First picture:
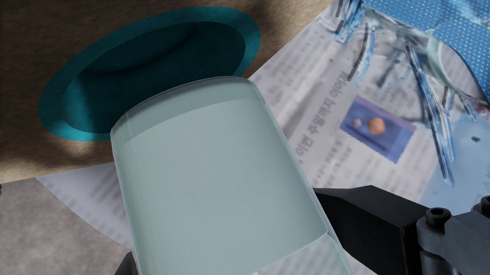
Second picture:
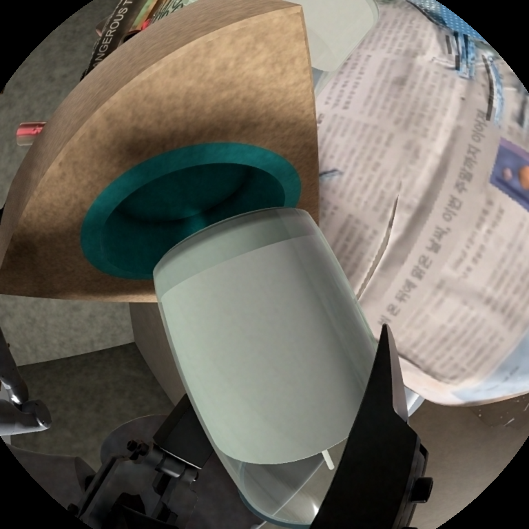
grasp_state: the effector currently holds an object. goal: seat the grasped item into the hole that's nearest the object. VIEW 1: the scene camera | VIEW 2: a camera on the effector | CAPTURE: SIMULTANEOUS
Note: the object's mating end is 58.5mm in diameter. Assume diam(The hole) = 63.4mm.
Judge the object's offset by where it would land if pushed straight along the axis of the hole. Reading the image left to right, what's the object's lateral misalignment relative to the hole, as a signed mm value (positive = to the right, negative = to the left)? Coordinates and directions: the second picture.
+9.6 mm
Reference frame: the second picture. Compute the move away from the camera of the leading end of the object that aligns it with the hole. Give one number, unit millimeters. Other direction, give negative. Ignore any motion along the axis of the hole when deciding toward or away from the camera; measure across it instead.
-0.3
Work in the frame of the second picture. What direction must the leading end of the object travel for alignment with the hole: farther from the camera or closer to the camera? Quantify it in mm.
Closer, 0.3 mm
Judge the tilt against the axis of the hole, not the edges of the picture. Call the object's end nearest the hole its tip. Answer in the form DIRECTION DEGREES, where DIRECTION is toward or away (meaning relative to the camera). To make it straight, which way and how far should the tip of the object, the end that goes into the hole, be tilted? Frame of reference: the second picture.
away 6.2
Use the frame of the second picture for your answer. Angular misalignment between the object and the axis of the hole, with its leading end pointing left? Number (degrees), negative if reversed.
0.7
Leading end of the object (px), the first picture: (185, 110)
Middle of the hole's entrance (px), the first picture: (160, 85)
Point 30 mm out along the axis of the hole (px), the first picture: (198, 164)
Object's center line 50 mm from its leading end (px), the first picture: (236, 247)
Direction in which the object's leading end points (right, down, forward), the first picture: [-0.36, -0.91, 0.18]
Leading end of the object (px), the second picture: (232, 247)
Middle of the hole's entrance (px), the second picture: (197, 234)
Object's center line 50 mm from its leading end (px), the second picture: (290, 386)
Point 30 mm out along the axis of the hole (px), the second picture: (227, 321)
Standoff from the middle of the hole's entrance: 8.4 mm
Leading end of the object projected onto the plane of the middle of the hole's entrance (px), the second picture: (224, 225)
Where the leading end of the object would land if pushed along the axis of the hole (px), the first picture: (175, 90)
